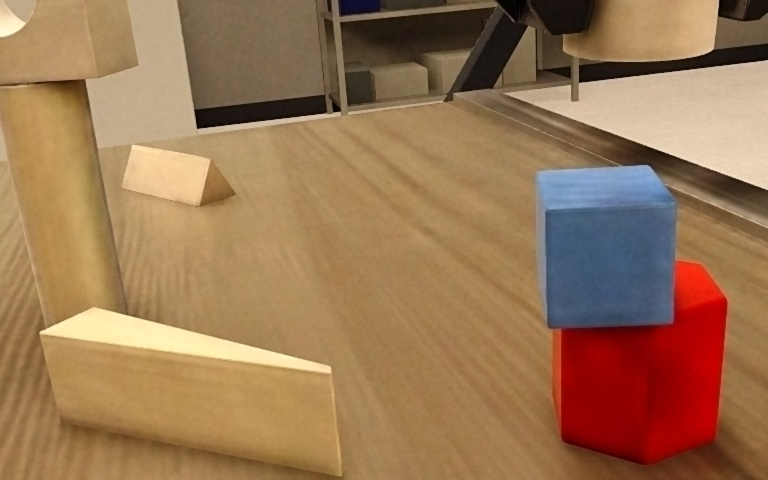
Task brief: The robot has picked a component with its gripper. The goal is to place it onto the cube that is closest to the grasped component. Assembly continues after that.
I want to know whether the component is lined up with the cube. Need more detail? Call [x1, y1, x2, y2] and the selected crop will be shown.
[418, 0, 768, 350]
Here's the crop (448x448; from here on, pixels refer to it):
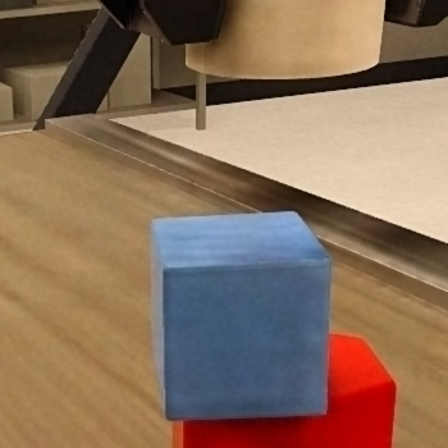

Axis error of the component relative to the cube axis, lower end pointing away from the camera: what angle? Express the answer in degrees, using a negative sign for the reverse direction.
2

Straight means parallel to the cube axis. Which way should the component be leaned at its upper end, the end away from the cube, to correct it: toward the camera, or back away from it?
Back away from it

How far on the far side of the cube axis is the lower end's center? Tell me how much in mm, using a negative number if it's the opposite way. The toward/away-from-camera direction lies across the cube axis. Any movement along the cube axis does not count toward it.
-11.3

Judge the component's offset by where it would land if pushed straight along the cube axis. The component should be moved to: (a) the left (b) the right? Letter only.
a

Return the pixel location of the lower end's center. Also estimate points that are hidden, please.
(279, 61)

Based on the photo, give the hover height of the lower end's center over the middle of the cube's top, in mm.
31.7

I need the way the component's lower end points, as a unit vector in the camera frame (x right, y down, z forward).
[0.06, 0.92, 0.38]

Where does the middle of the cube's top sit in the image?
(234, 235)

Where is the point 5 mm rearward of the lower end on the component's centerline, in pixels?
(281, 28)

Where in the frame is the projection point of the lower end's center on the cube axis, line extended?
(237, 54)

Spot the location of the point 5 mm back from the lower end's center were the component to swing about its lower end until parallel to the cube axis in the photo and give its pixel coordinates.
(280, 28)

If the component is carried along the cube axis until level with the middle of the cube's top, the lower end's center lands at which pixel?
(273, 255)
